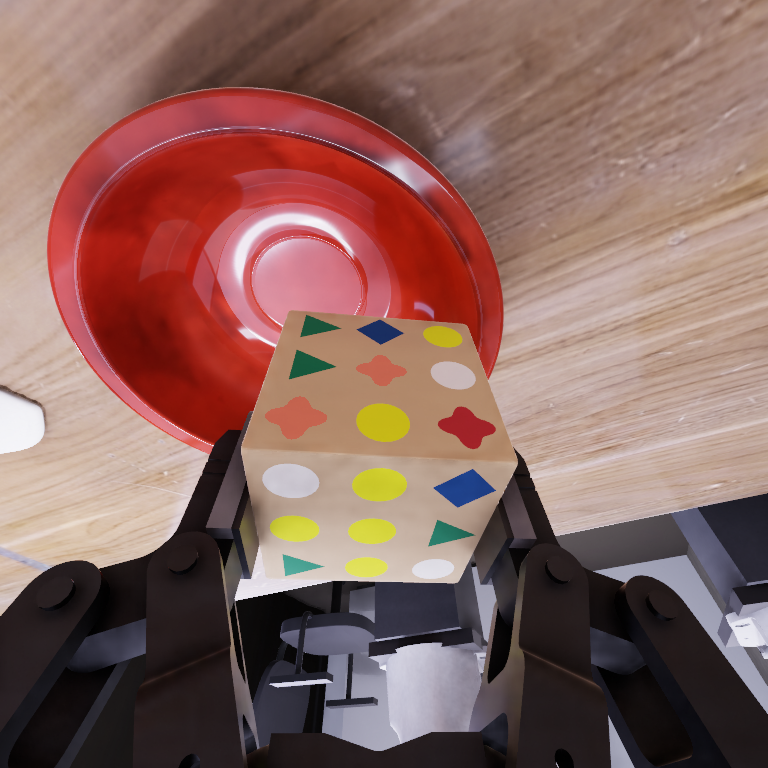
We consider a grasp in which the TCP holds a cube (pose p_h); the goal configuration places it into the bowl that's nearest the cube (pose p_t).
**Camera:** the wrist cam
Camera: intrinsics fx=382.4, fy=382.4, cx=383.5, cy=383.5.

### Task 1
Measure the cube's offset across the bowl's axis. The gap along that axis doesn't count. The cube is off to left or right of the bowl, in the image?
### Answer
Right
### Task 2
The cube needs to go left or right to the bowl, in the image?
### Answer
Left
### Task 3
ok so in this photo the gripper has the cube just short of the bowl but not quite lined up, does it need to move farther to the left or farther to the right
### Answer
farther to the left
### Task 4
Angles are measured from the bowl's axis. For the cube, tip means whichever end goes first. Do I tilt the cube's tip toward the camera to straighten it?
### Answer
Yes.
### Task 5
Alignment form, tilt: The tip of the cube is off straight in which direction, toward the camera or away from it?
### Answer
The tip is off straight by 3.1° away from the camera.
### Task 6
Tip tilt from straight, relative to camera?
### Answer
3.1° away from the camera.
